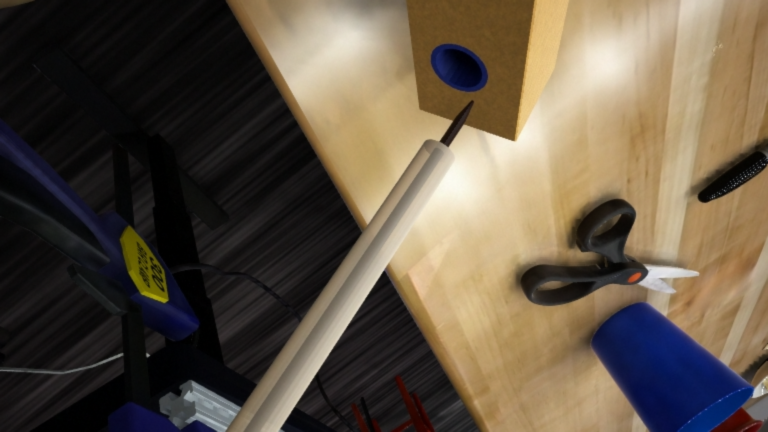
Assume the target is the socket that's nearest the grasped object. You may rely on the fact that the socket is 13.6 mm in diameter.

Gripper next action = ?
Tilt the grasped object's rear end 3 degrees right and 2 degrees closer to the camera, pivoting on its leading end. Shift the grasped object 7.3 mm left and 10.6 mm farther from the camera. Then guide it straight in.
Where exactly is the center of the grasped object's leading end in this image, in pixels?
(472, 101)
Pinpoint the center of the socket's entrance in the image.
(458, 68)
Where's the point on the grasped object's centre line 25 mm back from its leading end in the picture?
(418, 181)
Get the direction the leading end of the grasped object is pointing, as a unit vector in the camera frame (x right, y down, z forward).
[0.53, -0.78, 0.31]
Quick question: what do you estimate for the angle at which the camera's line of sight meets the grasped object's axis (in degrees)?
56
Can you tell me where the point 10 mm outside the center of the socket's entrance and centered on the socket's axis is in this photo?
(442, 95)
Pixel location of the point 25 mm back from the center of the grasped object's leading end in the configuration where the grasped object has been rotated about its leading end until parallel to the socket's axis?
(425, 183)
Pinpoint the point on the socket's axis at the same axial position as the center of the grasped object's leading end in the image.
(434, 108)
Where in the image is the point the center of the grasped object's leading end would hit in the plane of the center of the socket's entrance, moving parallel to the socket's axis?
(497, 59)
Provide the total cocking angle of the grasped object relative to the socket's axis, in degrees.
4
